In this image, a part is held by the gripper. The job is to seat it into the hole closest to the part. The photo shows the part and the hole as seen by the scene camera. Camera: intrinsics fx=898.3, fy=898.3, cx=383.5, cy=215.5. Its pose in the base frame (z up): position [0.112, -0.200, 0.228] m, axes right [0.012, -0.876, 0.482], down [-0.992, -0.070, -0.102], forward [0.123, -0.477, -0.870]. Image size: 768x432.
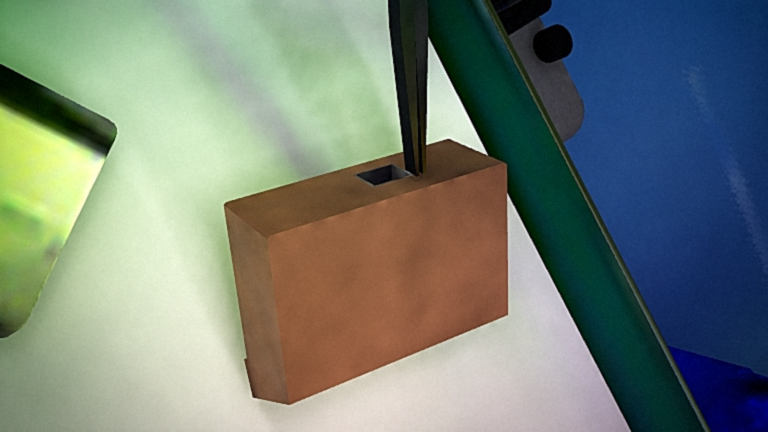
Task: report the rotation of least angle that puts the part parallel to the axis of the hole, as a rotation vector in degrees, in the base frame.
[0, 3, -2]
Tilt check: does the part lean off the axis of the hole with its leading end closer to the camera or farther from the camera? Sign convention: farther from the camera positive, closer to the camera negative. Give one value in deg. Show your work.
If it were straight, the part would be seen about 68° from end-on
It's seen about 64° from end-on
Its back end leans 68 - 64 = 4° closer to the camera, so its leading end points farther from the camera
So: 4
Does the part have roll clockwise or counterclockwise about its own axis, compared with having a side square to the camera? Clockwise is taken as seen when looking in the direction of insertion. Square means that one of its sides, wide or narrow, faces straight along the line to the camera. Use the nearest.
counterclockwise
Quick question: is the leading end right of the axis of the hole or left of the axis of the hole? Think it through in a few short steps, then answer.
Leading end at (415, 171), hole at (383, 174)
Gap along the axis ≈ 1.7 mm
Pushed straight in, it lands at (415, 178)
Its miss has a component of 32.4 px right
Scale that way ≈ 4.03 px/mm
Offset = 32.4 / 4.03 = 8.0 mm
So: right
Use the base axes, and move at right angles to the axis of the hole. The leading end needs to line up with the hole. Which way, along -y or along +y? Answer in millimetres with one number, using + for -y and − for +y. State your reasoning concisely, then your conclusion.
Move right ≈ -8.0 mm, along [0.07, -0.86, 0.50]
Move farther from the camera ≈ 3.5 mm, along [0.52, -0.40, -0.75]
y: -8.0 × -0.86 + 3.5 × -0.4 = 5.5 mm
So: -5.5
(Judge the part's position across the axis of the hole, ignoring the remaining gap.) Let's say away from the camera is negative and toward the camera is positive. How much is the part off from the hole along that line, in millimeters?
+3.5 mm
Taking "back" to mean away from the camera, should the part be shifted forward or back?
back
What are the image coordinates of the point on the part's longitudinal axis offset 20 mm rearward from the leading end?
(412, 94)
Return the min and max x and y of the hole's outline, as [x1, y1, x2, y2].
[355, 164, 410, 185]
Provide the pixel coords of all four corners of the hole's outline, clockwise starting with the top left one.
(355, 174), (391, 164), (410, 174), (374, 185)
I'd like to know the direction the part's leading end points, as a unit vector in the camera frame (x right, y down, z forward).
[0.06, 0.88, 0.47]
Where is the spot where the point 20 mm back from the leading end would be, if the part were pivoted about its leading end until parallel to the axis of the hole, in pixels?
(411, 93)
